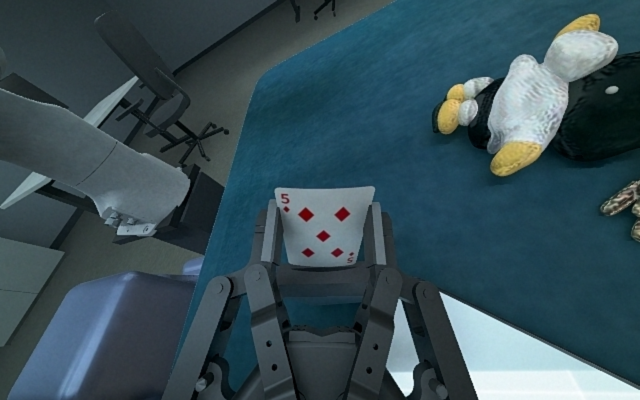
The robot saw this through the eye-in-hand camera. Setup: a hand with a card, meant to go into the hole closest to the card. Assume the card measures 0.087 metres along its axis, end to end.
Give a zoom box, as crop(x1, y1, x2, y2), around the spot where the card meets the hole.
crop(260, 160, 400, 300)
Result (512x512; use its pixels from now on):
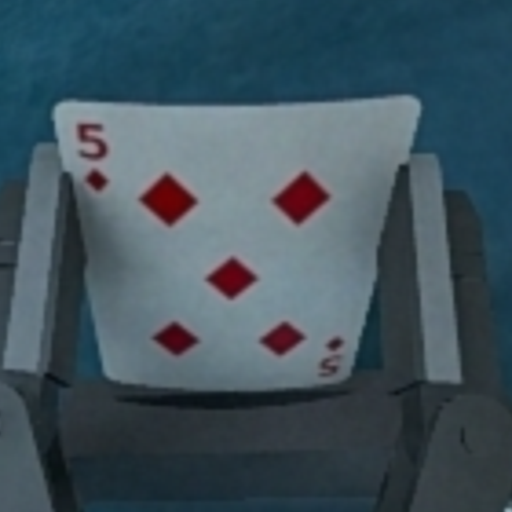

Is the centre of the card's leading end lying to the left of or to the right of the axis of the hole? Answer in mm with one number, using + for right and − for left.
-1

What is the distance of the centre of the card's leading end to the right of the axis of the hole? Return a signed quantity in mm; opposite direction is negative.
-1

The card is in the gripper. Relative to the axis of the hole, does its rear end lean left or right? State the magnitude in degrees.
right, 4°

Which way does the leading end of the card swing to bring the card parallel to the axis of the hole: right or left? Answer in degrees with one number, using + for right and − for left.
4
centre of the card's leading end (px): (227, 385)
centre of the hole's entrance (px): (234, 401)
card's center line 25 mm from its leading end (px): (229, 326)
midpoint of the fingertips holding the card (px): (233, 185)
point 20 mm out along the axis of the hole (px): (230, 357)
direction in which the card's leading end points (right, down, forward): [-0.01, 0.70, 0.71]
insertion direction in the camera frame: [0.06, 0.69, 0.72]
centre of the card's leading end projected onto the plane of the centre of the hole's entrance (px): (227, 391)
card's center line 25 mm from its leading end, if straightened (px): (220, 327)
